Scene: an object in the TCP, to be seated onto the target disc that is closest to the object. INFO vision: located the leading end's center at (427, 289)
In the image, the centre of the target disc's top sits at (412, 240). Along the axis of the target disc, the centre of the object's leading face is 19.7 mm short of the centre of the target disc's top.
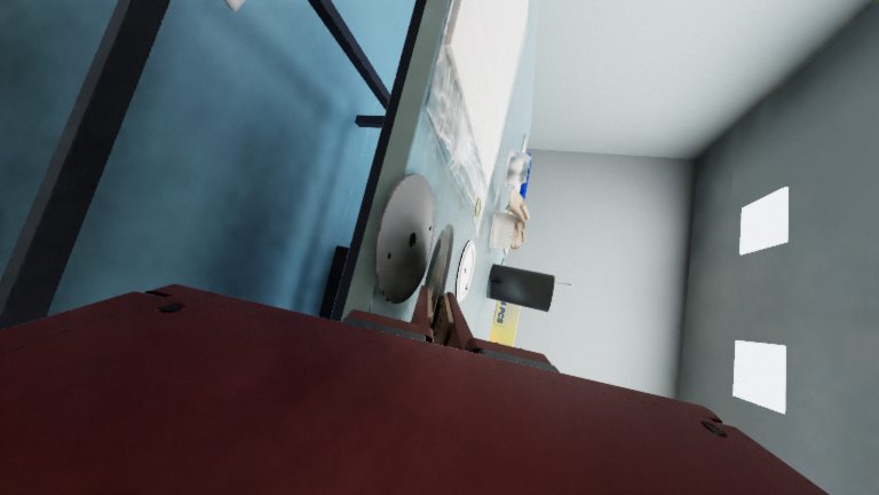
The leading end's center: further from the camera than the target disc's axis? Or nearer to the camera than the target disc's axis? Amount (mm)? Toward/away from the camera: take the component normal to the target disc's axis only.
3 mm nearer
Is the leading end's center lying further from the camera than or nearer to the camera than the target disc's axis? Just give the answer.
nearer
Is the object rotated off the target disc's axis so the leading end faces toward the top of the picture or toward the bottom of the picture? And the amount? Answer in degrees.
2 deg up
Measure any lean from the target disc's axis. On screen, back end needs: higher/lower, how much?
Higher, 2°
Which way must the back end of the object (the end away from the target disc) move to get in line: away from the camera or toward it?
Toward it
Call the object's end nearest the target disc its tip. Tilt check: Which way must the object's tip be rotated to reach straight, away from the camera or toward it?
The tip must be rotated 23° away from the camera.
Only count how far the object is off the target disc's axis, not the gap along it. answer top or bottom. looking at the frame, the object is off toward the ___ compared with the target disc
bottom
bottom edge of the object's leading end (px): (411, 351)
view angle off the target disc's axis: 66 deg
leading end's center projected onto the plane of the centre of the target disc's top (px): (401, 282)
